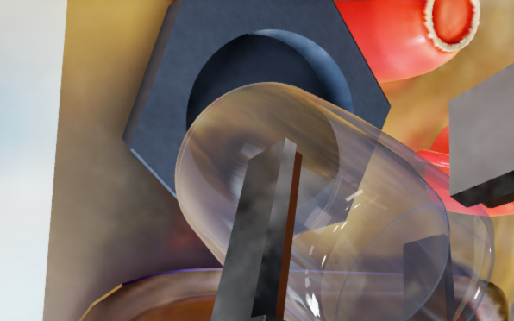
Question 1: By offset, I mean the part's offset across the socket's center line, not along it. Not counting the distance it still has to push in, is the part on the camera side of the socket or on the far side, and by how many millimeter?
On the camera side, 0.8 mm.
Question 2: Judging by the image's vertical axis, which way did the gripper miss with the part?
Down
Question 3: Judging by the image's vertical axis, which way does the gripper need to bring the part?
Up
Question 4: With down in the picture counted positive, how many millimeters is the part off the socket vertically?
21.7 mm
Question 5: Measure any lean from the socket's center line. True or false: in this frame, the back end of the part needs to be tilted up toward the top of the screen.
True
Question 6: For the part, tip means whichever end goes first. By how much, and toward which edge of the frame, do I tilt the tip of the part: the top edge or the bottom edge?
5° toward the bottom edge
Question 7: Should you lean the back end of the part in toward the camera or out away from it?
toward
